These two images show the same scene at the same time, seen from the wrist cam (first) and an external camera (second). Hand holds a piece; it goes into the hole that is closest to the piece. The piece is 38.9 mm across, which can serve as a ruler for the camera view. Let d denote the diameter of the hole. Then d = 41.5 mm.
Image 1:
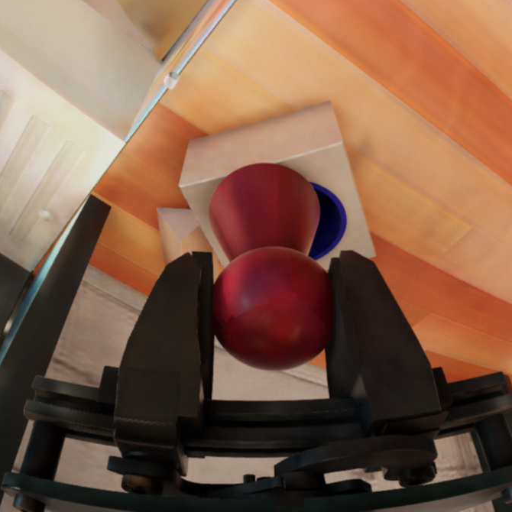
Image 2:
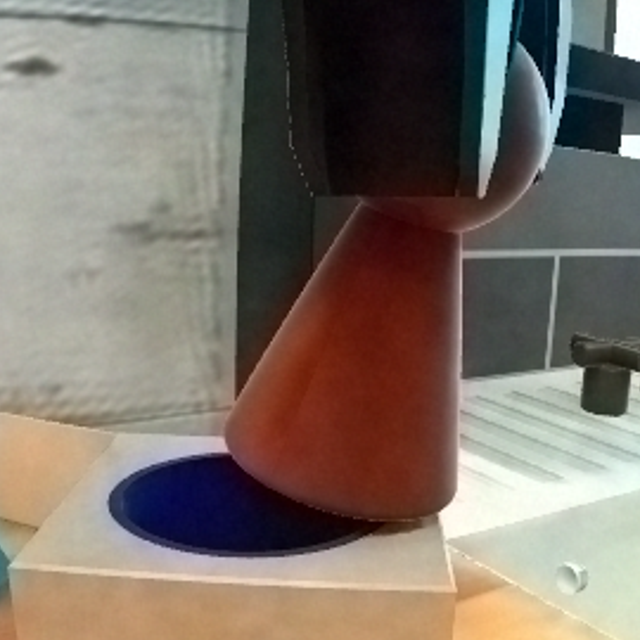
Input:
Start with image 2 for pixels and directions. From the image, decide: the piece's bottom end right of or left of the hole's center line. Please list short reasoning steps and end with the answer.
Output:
Leading end at (339, 460), hole at (250, 496)
Gap along the axis ≈ 5.3 mm
Pushed straight in, it lands at (338, 491)
Its miss has a component of 87.7 px right
Scale that way ≈ 6.18 px/mm
Offset = 87.7 / 6.18 = 14.2 mm
=> Right
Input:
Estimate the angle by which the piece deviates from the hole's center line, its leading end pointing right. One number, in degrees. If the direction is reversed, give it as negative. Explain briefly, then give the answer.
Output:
Leading end at (339, 460)
30 mm back along its center line: (391, 286)
If it were straight, that would be at (347, 275)
The difference has a component of 43.3 px right
At about 6.56 px/mm, that's 43.3 / 6.56 = 6.6 mm
Its rear end leans asin(6.6 / 30) = 13° that way, so its leading end points left
=> -13
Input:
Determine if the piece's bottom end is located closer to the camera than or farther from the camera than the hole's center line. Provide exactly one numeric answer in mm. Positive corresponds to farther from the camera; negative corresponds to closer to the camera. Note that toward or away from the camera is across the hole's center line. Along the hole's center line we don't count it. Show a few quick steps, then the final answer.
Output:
Image 2: leading end at (339, 460), hole at (250, 496)
Image 1: leading end at (264, 212), hole at (286, 226)
Let g be the gap along the axis, d the offset away from image 2's camera, and s the offset to the right in image 2
s ≈ 14.2 mm
In image 2 it looks 5.8 mm out along the axis: 0.93 g + 0.36 d - 0.02 s = 5.8
In image 1 it looks -7.2 mm across the axis (right is positive): -0.95 d - 0.3 s = -7.2
Solving: g = 5.3 mm, d = 3.1 mm
=> 3.1
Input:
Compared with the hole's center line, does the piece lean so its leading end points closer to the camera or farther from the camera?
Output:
Farther
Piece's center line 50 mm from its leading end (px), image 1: (271, 295)
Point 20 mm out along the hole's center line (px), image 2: (251, 374)
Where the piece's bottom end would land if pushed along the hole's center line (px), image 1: (264, 203)
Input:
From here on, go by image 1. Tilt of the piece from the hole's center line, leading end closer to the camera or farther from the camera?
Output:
Farther
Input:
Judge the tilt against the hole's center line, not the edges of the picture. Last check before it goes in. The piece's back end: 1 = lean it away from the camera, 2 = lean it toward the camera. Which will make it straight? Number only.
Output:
1
